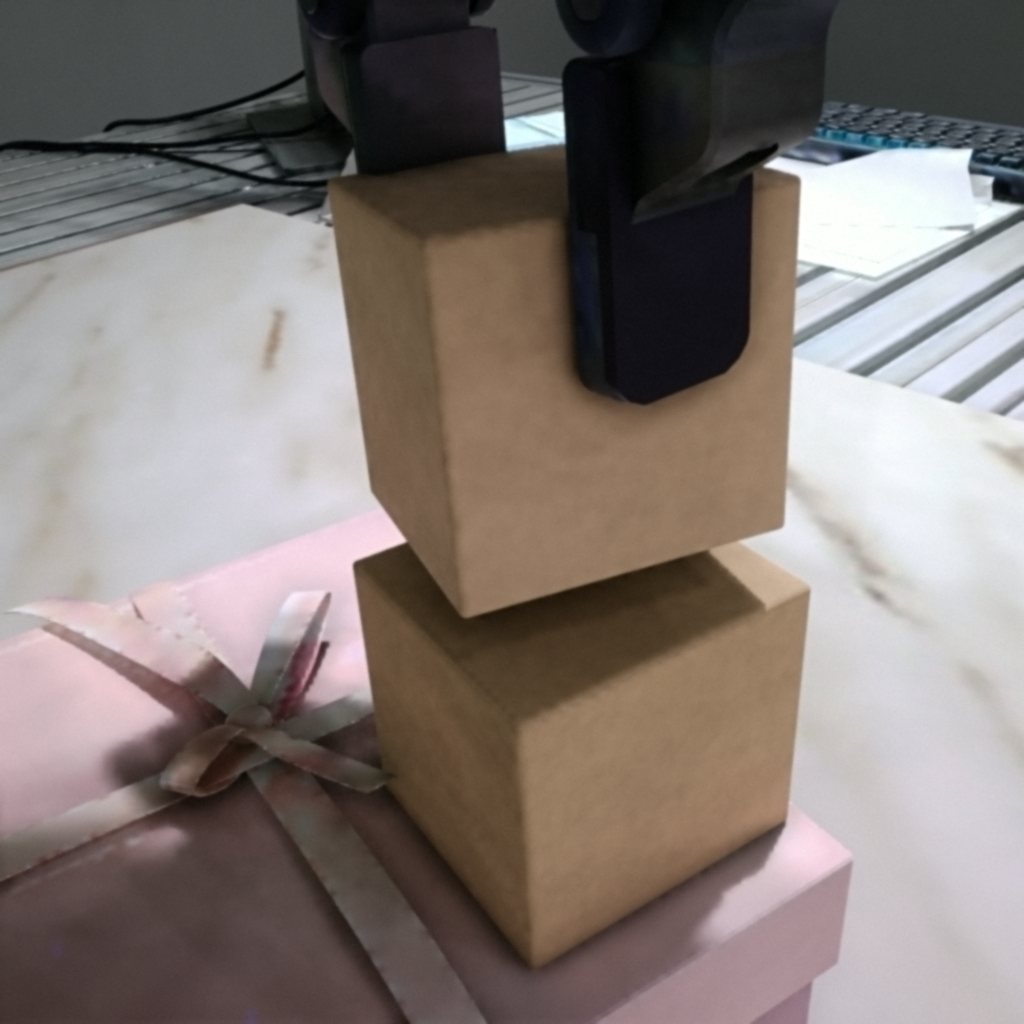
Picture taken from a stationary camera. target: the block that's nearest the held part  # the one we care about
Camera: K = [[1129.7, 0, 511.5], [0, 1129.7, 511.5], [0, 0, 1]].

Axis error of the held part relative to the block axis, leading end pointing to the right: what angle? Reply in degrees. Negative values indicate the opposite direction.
+1
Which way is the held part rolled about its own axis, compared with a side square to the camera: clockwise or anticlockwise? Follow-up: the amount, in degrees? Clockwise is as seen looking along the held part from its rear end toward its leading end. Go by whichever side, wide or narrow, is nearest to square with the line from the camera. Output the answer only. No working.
Anticlockwise, 24°
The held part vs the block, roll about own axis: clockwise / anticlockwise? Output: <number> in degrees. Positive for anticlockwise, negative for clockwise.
-10
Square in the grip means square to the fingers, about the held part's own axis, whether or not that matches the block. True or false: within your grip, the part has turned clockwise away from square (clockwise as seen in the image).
True
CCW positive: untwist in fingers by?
+15°
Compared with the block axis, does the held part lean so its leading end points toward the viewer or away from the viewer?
Toward
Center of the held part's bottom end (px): [566, 510]
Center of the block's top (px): [573, 571]
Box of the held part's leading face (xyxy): [369, 427, 787, 622]
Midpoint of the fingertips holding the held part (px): [547, 346]
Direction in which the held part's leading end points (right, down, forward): [0.07, 0.88, 0.46]
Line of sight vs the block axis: 56°
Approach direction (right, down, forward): [0.05, 0.86, 0.51]
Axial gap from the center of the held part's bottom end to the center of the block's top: 11.0 mm
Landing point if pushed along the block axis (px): [568, 572]
